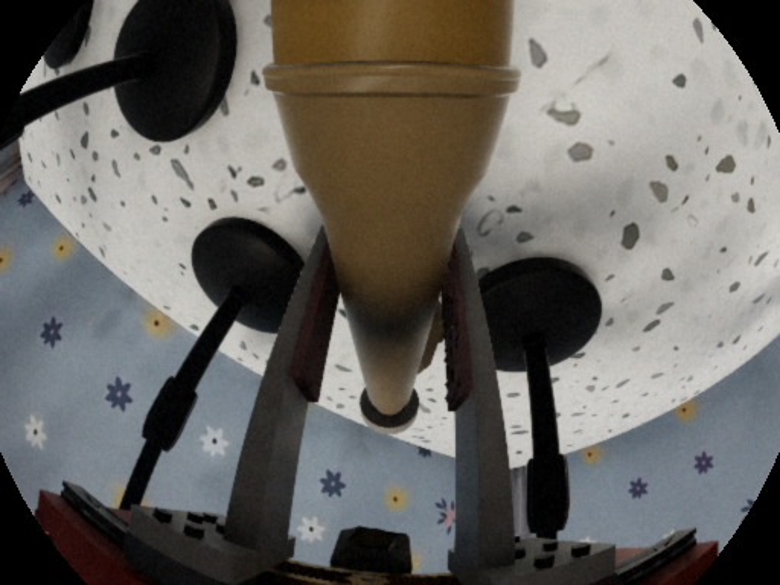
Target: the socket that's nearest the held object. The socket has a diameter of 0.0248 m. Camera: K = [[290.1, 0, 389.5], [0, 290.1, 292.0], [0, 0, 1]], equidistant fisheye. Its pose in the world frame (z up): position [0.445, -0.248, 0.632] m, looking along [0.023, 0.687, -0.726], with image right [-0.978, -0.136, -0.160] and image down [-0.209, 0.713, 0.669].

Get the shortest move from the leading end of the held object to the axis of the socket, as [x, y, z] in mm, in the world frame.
[0.0, 0.0, -0.7]

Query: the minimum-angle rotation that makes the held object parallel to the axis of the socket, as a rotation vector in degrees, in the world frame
[8, 1, 1]

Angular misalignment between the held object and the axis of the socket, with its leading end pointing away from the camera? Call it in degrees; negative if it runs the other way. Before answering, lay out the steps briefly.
If it were straight, the held object would be seen about 26° from end-on
It's seen about 17° from end-on
Its tail end leans 26 - 17 = 9° towards the camera, so its leading end points away from the camera
=> 9

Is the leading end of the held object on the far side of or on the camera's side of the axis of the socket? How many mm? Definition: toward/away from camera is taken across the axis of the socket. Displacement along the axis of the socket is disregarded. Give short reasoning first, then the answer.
Leading end at (389, 400), socket at (389, 401)
Gap along the axis ≈ 1.7 mm
Pushed straight in, it lands at (389, 401)
Its miss has a component of 0.9 px towards the camera
Scale that way ≈ 1.19 px/mm
Offset = 0.9 / 1.19 = 0.8 mm
=> camera's side, 0.8 mm
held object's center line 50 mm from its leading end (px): (389, 375)
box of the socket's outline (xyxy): [372, 386, 406, 416]
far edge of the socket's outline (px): (389, 386)
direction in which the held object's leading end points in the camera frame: [-0.01, 0.63, 0.78]
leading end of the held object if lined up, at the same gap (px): (389, 400)
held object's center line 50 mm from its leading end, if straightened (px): (390, 364)
